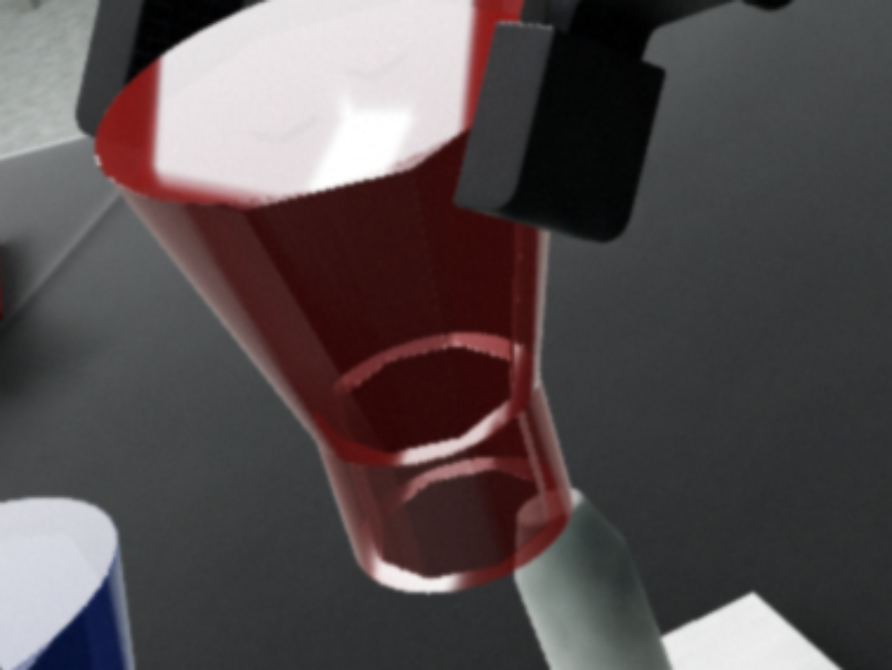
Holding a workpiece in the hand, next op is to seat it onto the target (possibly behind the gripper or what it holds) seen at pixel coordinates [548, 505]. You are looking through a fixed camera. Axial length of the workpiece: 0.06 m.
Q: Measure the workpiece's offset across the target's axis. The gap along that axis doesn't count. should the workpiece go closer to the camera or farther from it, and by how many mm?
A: farther from the camera, 1 mm

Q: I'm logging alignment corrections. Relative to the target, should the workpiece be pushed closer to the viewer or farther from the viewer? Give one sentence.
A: It should be pushed farther from the viewer.

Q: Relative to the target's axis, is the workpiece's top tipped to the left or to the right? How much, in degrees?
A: 4.1 deg right

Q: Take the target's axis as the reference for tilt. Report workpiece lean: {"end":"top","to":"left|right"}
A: {"end":"top","to":"right"}

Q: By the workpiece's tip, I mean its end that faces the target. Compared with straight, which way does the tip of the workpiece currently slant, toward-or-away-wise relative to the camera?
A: Away from the camera

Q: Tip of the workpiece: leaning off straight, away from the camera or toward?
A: Away

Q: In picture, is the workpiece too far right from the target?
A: No

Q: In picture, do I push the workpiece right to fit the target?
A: Yes
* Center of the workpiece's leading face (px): (463, 523)
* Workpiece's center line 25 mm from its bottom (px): (409, 348)
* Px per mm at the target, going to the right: 8.4
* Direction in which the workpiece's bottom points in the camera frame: [0.29, 0.79, 0.54]
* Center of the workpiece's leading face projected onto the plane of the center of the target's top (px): (470, 541)
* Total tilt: 8.9 deg
